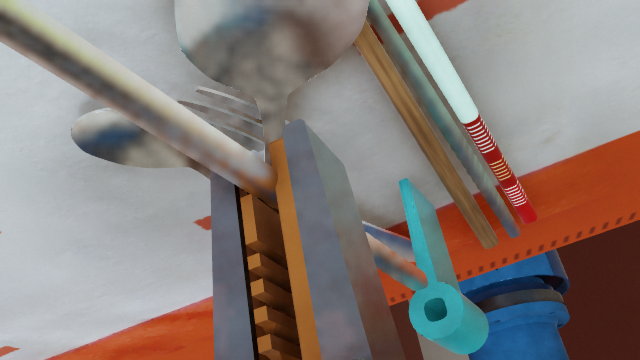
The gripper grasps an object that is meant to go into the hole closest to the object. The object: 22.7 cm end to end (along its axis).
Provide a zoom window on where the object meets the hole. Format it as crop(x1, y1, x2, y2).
crop(350, 220, 490, 360)
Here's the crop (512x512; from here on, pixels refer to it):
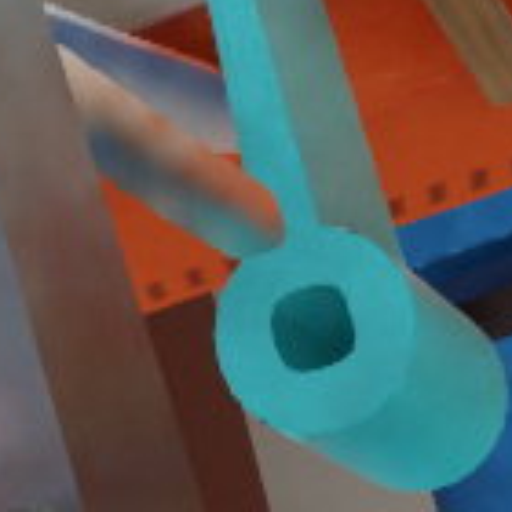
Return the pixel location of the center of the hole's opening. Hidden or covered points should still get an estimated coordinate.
(312, 327)
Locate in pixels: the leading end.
(252, 225)
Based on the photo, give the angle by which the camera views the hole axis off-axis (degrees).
23°
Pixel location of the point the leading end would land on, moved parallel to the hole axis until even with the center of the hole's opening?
(341, 289)
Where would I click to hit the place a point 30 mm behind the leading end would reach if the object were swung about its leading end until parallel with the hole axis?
(96, 111)
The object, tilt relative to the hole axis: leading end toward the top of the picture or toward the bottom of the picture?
up
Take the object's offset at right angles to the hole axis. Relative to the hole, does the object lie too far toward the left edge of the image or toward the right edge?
It lies too far toward the right edge.
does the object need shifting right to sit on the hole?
no
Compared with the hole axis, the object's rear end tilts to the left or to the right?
right
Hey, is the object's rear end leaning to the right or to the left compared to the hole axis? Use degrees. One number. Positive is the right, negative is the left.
6
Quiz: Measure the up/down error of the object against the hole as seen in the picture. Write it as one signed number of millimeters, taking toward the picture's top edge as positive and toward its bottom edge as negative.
+3.0 mm
